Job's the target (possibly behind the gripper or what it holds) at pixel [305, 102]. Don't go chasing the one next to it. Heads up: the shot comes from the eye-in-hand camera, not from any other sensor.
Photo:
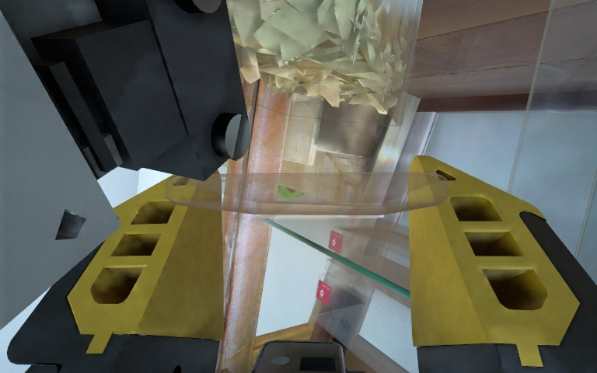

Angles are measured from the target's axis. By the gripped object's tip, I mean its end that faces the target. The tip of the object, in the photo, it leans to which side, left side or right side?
left

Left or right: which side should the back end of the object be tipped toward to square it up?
Left

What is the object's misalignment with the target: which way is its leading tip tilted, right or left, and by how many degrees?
Left, 9 degrees

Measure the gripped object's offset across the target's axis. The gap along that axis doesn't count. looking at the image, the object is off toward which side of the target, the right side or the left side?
the right side

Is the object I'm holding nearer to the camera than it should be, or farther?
It's nearer than it should be.

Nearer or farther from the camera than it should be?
nearer

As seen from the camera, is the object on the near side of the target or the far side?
near

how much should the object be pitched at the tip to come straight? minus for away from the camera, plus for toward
+13°

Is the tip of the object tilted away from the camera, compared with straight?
Yes

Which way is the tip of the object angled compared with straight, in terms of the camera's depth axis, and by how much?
Away from the camera, 13°
